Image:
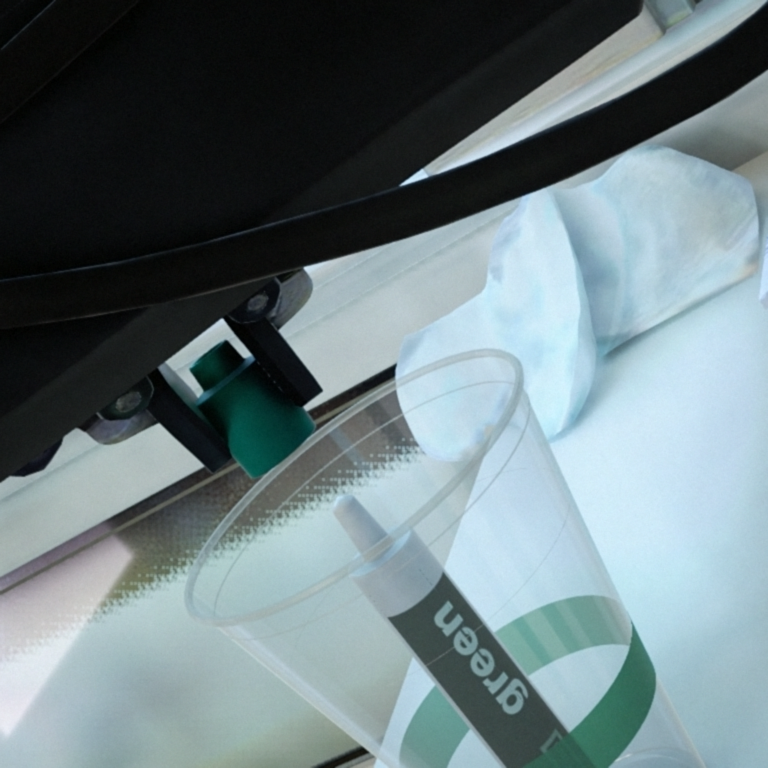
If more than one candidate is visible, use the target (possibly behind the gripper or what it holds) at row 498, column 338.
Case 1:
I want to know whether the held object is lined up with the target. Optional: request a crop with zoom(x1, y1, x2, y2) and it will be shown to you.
zoom(170, 330, 410, 570)
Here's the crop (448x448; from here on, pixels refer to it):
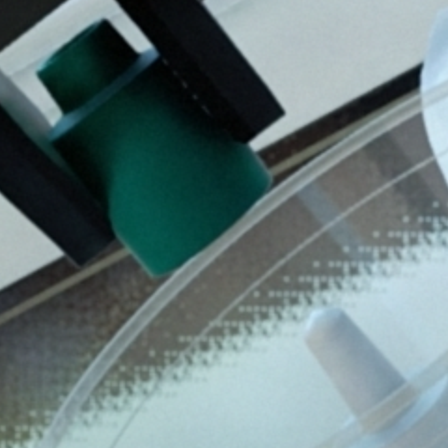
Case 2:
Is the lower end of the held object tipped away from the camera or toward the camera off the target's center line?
Toward
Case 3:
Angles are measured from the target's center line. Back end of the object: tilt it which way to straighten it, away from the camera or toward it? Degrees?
Toward the camera, 7°
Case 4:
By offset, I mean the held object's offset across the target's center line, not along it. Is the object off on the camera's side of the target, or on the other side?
the camera's side
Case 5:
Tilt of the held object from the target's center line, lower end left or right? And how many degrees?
0 deg
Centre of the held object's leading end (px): (214, 229)
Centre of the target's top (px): (315, 314)
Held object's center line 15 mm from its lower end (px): (135, 127)
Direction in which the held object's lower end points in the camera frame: [0.60, 0.79, 0.15]
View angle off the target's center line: 72 deg
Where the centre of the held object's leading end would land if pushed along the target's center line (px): (302, 340)
